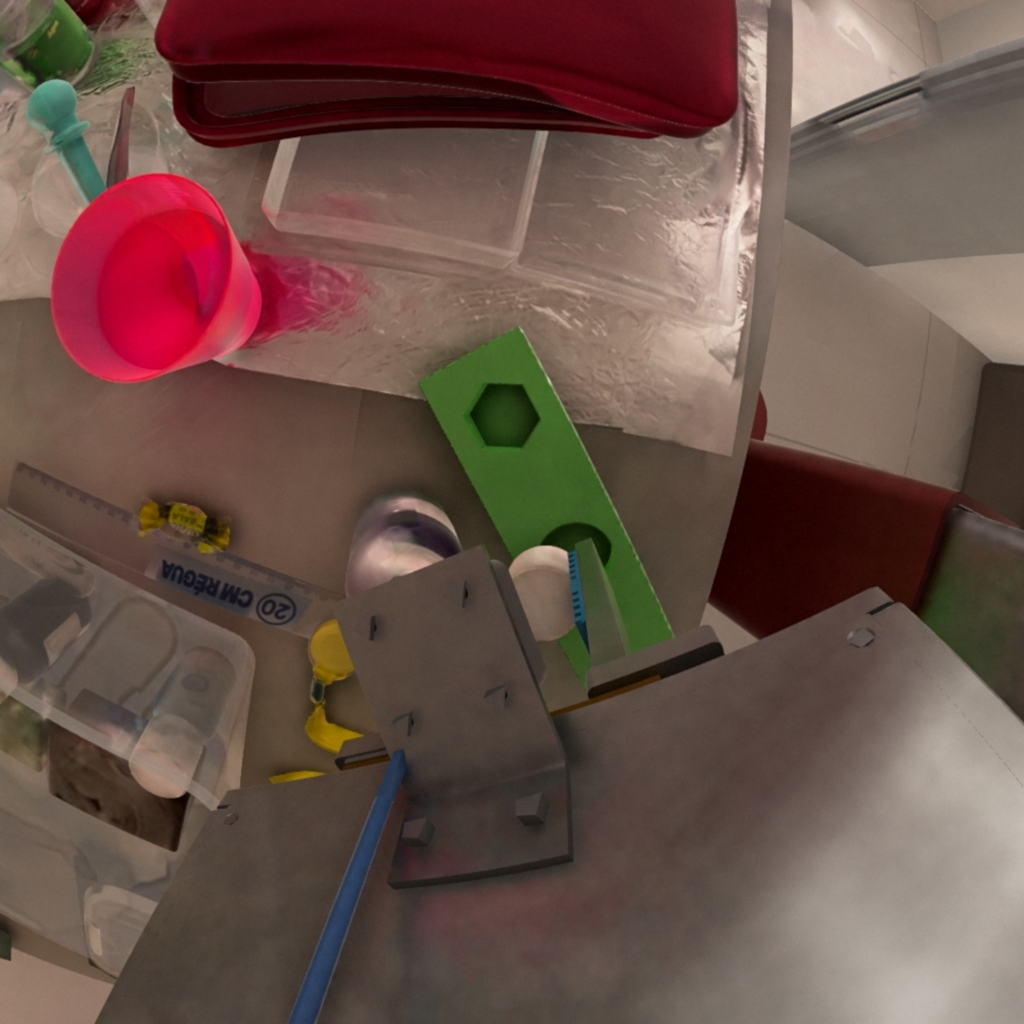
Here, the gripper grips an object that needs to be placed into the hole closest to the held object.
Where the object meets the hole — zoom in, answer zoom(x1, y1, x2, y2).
zoom(460, 460, 670, 670)
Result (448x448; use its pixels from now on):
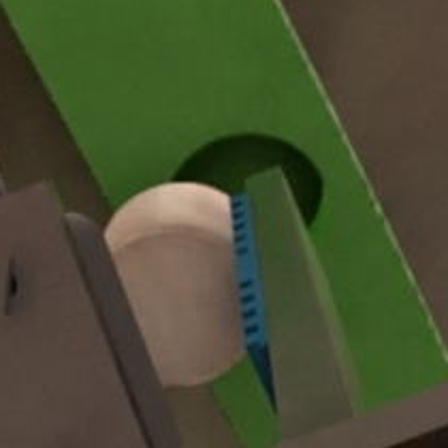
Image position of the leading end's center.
(180, 259)
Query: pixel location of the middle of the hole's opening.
(246, 211)
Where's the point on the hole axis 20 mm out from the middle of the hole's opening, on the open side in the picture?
(247, 248)
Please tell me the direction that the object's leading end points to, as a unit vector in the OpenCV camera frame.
[0.12, -0.20, 0.97]
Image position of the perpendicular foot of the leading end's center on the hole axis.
(247, 254)
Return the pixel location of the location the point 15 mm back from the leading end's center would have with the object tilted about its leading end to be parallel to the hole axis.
(175, 293)
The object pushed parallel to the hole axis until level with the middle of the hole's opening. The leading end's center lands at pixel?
(186, 214)
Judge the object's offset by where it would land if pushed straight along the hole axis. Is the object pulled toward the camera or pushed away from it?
pushed
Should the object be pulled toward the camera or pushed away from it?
pulled
